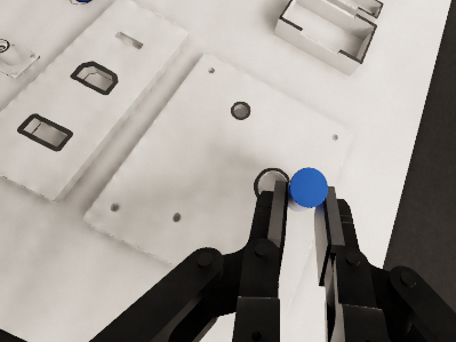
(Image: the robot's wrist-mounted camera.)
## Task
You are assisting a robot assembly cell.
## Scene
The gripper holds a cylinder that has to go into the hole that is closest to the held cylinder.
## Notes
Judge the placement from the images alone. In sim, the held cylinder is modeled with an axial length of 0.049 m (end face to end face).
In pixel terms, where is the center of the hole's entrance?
[273, 186]
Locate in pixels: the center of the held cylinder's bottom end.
[298, 196]
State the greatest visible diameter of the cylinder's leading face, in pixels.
31 px
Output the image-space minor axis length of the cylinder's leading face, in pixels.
29 px
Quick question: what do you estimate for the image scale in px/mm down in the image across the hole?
1.8
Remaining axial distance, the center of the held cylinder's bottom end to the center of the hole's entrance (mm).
Hard to tell when looking along the axis: about 0 to 21 mm. A look from the side would settle it.
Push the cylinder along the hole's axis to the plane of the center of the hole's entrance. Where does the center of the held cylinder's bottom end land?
[294, 198]
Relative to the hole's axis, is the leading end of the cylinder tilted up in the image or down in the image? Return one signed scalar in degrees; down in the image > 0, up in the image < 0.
-2
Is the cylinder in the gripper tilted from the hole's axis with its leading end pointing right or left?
Right
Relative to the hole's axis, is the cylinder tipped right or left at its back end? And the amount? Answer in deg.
Left, 10°
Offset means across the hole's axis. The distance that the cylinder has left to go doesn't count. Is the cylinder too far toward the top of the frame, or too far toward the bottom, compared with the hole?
Too far toward the bottom
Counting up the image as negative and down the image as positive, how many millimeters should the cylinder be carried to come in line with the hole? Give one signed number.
-6.1 mm
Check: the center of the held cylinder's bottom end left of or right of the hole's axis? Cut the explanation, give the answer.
Right
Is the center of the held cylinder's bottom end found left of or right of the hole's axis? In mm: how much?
Right, 12.7 mm
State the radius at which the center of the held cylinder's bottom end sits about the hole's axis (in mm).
14.1 mm
